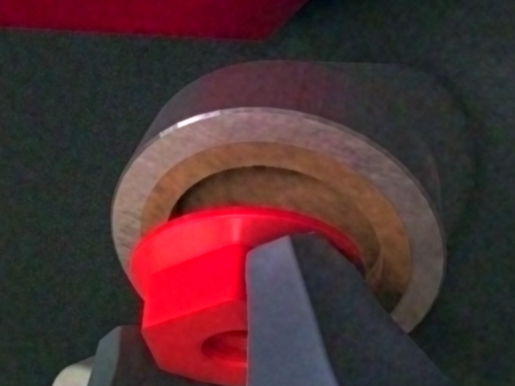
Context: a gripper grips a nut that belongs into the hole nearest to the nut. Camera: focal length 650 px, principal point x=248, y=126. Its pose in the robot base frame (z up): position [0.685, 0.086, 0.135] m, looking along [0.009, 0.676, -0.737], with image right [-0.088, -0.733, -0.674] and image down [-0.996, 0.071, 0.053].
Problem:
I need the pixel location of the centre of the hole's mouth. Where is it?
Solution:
x=270, y=256
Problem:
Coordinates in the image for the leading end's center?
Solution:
x=247, y=271
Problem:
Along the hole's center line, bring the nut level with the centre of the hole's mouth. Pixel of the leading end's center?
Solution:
x=265, y=205
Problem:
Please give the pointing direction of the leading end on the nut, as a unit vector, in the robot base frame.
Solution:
[0.75, 0.39, -0.54]
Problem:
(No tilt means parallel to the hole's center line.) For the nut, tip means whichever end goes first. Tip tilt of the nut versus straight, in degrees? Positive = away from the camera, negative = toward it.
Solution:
-15°
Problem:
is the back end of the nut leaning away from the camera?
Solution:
yes
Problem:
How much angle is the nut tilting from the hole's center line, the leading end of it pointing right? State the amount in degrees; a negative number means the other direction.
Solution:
-12
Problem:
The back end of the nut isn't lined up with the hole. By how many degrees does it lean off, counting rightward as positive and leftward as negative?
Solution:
+12°
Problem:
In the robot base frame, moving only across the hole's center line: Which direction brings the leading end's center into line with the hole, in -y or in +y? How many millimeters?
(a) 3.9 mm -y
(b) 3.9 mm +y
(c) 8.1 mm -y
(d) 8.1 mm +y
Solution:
b
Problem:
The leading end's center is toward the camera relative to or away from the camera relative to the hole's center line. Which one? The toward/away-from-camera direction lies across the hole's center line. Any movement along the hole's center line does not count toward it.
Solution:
Toward
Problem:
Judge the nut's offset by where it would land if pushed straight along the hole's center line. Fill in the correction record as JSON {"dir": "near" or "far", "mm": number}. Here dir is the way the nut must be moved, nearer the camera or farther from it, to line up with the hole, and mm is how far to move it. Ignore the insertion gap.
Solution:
{"dir": "far", "mm": 11.4}
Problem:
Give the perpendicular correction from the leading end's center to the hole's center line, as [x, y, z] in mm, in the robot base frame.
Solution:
[-10.1, 3.9, -4.7]
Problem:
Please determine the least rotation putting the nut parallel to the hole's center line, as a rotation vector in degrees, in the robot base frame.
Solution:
[-5, 17, 6]
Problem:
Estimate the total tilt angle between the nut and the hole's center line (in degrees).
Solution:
19°
